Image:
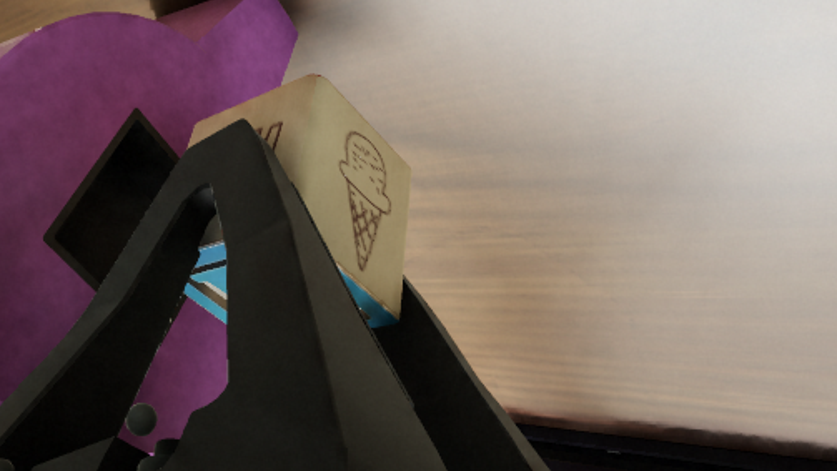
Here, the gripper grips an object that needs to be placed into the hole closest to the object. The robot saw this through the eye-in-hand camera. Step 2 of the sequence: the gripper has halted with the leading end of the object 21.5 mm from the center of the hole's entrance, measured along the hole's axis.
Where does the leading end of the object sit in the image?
(224, 236)
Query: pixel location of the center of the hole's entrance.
(146, 227)
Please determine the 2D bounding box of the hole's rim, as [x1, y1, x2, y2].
[53, 118, 222, 339]
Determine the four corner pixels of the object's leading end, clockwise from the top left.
(189, 125), (288, 212), (260, 350), (144, 266)
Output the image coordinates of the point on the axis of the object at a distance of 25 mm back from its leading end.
(337, 202)
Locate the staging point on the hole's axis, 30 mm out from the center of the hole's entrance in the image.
(259, 218)
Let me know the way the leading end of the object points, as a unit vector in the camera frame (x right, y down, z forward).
[-0.74, 0.30, 0.60]
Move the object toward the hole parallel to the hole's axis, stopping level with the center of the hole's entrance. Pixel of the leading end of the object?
(146, 241)
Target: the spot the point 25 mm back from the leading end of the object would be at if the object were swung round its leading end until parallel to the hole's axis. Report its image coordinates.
(337, 229)
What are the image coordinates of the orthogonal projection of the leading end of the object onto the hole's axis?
(224, 220)
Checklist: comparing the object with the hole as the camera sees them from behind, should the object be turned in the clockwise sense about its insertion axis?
Yes
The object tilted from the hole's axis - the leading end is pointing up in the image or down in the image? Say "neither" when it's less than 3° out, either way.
down
